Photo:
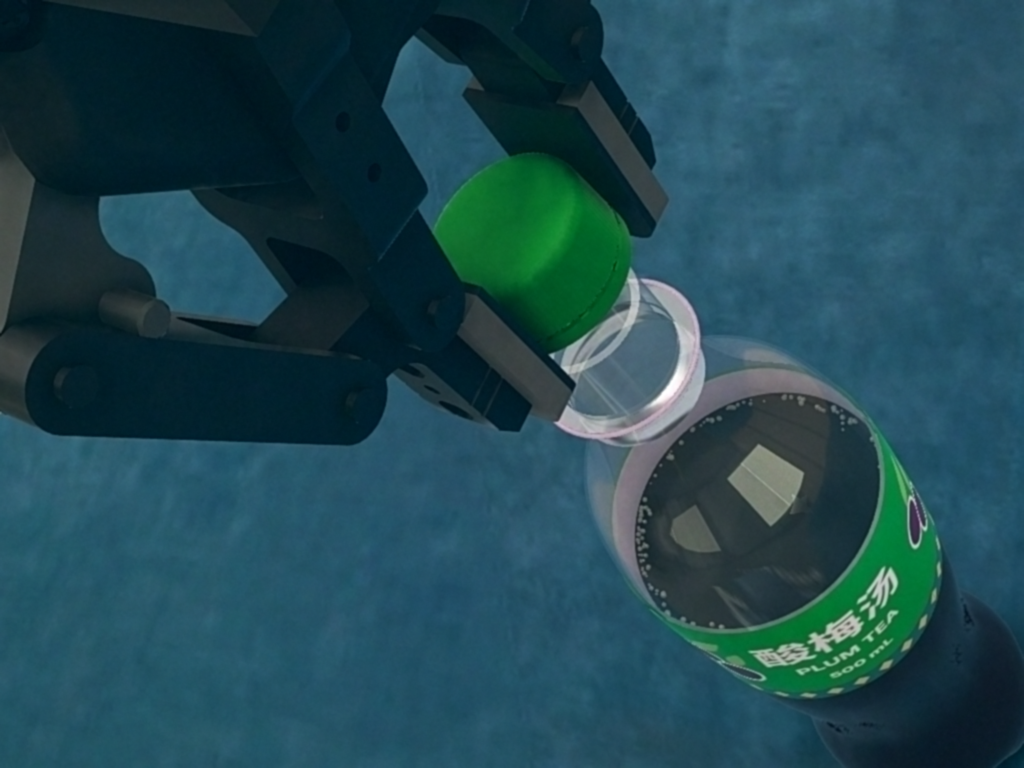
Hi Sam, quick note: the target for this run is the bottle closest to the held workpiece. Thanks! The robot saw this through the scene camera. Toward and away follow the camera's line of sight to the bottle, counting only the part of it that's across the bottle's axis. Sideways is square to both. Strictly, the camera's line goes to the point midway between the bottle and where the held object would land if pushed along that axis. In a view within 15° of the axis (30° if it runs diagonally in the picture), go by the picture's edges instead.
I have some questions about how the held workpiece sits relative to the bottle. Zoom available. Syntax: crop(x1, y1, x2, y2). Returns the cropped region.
crop(460, 140, 740, 420)
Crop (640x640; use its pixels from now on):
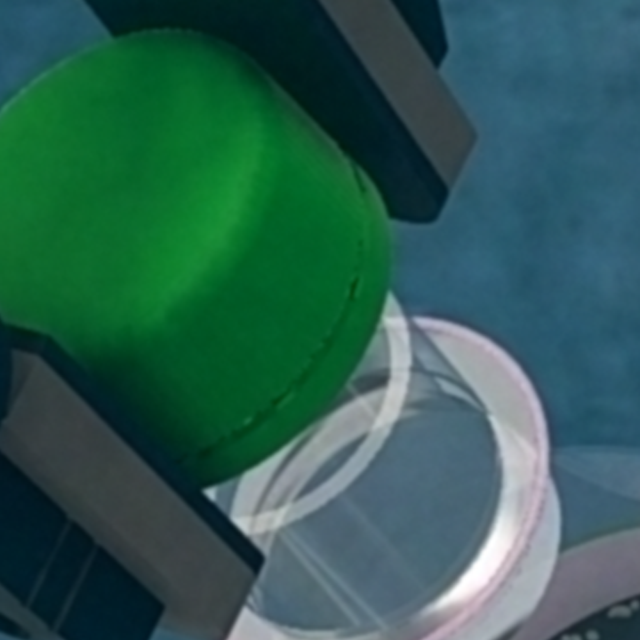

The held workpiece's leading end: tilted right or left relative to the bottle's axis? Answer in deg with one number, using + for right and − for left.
3

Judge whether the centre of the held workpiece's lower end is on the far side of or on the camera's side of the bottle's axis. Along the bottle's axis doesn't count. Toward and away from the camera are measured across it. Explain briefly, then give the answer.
Leading end at [212, 317], bottle at [262, 392]
Gap along the axis ≈ 12.3 mm
Pushed straight on, it lands at [286, 399]
Its miss has a component of 20.9 px towards the camera
Scale that way ≈ 9.81 px/mm
Offset = 20.9 / 9.81 = 2.1 mm
Answer: camera's side

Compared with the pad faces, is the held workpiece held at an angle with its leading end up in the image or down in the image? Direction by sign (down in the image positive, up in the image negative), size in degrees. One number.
0

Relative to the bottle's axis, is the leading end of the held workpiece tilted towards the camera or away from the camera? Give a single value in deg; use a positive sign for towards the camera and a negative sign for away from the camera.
4

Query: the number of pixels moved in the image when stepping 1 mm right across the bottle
13.1

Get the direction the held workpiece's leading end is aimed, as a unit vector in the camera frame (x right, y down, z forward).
[0.54, 0.46, 0.70]

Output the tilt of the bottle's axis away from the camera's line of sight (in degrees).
42 degrees

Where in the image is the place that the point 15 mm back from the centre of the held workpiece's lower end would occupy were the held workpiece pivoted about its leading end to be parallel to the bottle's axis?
[114, 208]

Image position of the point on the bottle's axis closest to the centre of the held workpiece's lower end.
[187, 310]

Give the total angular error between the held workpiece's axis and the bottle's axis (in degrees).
5 degrees
